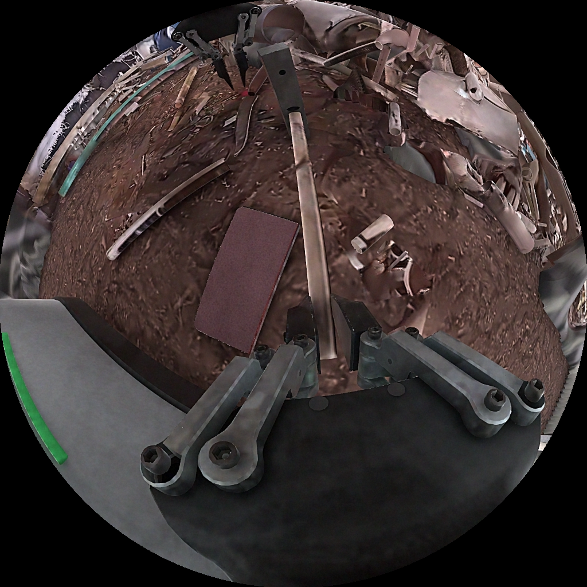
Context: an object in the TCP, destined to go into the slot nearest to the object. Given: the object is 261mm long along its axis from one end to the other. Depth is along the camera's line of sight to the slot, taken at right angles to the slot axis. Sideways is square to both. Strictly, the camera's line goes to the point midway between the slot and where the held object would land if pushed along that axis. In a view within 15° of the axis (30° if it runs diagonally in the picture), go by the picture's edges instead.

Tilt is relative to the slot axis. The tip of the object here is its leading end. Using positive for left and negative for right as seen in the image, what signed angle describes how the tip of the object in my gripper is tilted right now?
-8°

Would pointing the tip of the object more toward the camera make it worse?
No
